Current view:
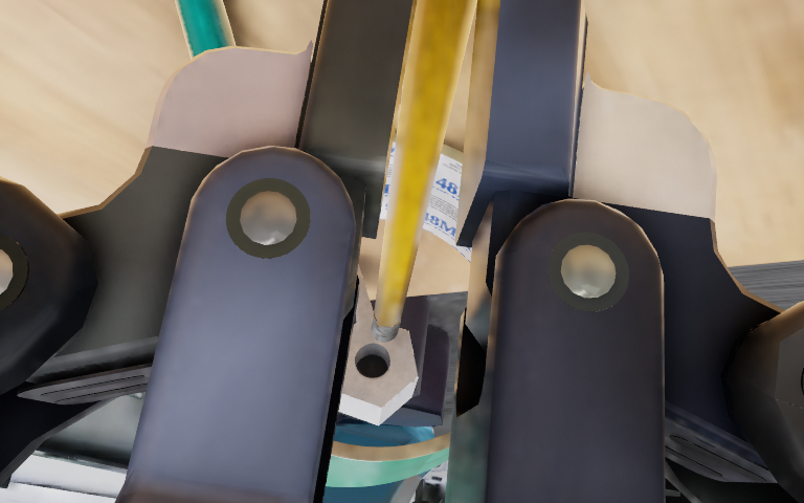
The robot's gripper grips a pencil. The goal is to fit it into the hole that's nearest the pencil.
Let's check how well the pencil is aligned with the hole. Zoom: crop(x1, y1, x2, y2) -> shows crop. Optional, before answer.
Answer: crop(300, 250, 460, 410)
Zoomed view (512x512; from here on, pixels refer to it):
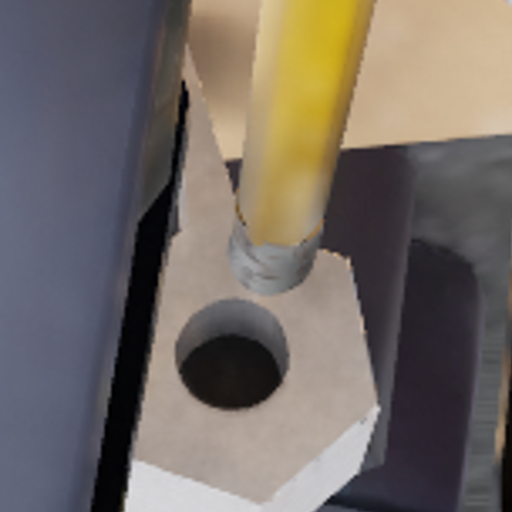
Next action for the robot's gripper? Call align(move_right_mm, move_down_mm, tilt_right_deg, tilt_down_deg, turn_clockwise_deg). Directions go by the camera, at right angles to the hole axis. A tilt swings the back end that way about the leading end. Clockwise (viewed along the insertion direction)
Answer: align(-2.5, -2.1, -1, 0, 0)
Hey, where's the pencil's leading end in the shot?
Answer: [271, 253]
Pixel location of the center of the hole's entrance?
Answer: [233, 354]
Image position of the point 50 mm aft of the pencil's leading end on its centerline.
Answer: [307, 51]
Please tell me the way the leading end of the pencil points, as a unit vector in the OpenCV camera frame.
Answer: [-0.07, 0.38, 0.92]
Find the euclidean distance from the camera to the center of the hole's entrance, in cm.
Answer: 26.5 cm
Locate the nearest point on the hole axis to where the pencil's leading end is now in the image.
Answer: [243, 230]
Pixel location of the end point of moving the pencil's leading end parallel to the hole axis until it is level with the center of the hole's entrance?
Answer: [255, 374]
